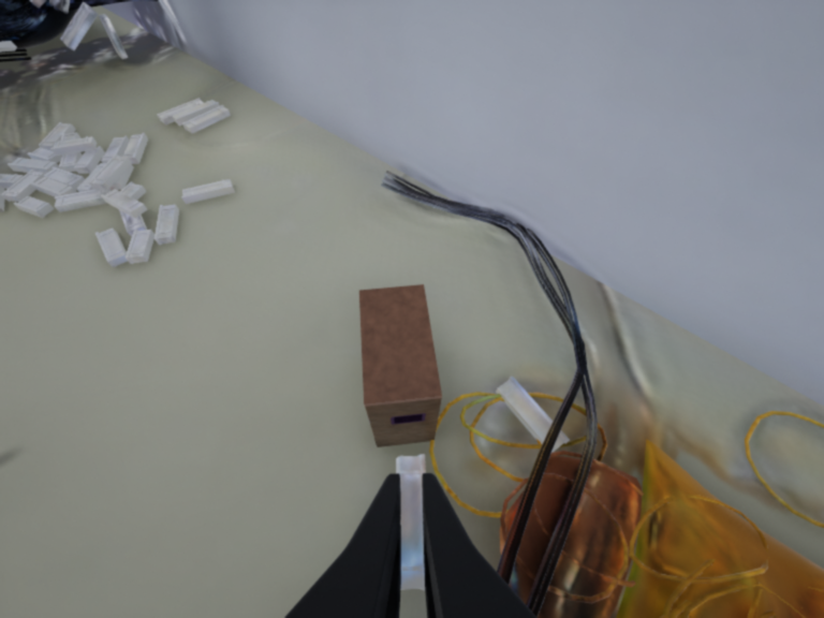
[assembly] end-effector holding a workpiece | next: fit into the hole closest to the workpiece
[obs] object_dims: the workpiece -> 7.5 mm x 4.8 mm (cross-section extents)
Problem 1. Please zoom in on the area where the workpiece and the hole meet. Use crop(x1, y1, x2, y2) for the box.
crop(250, 360, 480, 590)
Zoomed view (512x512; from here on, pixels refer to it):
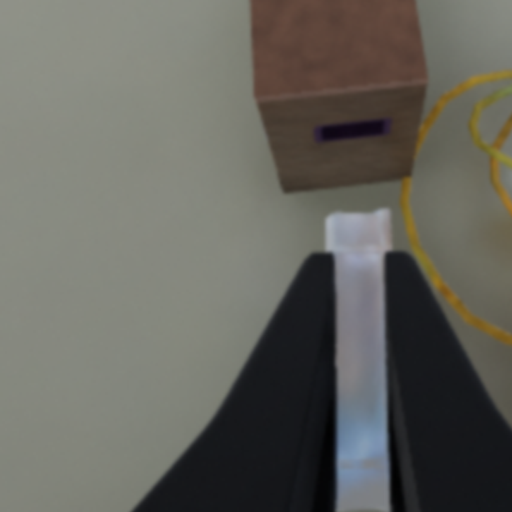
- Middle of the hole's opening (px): (352, 130)
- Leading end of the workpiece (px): (357, 210)
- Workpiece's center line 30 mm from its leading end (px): (362, 493)
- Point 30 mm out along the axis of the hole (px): (379, 382)
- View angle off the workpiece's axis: 81°
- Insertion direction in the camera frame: [-0.11, -0.82, 0.56]
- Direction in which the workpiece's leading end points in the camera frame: [-0.02, -0.87, 0.50]
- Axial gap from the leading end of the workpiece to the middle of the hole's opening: 10.5 mm
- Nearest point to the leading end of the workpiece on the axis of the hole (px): (361, 210)
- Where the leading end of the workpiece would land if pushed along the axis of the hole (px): (349, 131)
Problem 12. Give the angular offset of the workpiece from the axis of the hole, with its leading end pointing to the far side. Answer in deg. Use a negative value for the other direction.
-4
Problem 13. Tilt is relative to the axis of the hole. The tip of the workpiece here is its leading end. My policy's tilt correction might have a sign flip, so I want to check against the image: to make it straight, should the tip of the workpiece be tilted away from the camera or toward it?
The tip should be tilted away from the camera.
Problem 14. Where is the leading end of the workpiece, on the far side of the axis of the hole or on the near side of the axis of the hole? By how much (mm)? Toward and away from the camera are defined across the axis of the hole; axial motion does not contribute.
Far side, 0.1 mm
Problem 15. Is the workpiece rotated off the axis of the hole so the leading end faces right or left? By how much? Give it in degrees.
Right, 5°
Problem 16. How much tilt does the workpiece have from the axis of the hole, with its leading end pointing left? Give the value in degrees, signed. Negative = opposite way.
-5
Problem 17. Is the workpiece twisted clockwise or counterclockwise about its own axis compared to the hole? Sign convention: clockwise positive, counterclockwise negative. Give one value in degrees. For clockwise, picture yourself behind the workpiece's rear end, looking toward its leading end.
+16
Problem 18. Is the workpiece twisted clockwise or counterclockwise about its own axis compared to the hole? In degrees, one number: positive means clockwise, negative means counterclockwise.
+16
